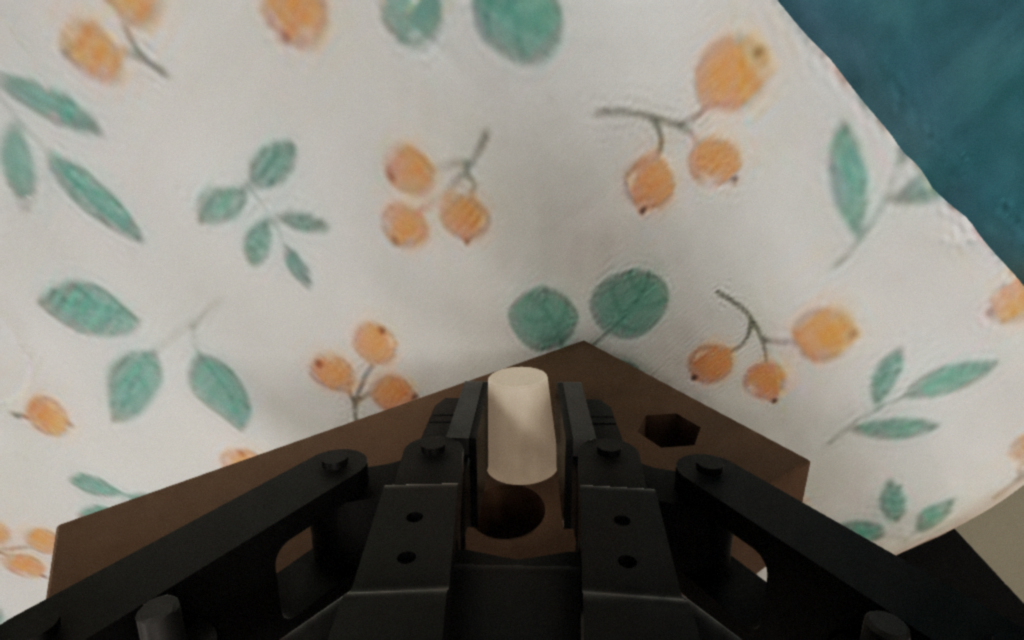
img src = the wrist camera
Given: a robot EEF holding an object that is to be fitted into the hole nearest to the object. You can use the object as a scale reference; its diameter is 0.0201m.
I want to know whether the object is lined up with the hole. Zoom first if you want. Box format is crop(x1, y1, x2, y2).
crop(430, 350, 660, 580)
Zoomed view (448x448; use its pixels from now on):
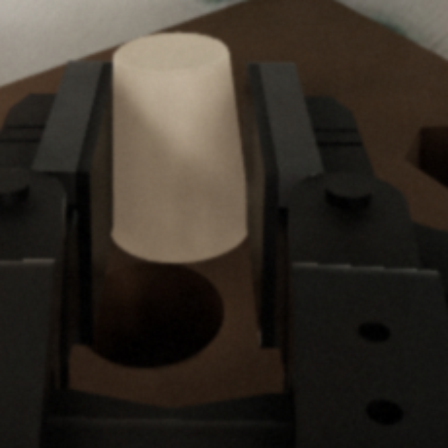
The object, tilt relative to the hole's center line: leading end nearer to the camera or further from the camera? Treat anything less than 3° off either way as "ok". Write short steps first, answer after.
If it were straight, the object would be seen about 52° from end-on
It's seen about 61° from end-on
Its tail end leans 61 - 52 = 9° further from the camera, so its leading end points nearer to the camera
Answer: Nearer
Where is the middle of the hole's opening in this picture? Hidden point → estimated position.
(149, 311)
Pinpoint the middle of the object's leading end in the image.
(180, 226)
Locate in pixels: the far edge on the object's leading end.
(177, 193)
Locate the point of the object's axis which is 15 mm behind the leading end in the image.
(175, 130)
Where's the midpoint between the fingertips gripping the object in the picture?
(180, 145)
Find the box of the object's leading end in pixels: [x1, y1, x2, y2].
[110, 193, 250, 264]
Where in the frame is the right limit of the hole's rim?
(223, 307)
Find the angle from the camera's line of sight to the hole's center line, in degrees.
48
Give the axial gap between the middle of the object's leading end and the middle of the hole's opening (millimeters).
15.3
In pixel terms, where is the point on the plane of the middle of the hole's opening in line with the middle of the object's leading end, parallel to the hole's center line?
(184, 309)
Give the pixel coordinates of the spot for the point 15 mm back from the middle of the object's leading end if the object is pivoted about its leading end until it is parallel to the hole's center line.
(175, 138)
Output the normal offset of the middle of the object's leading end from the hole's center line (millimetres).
5.2
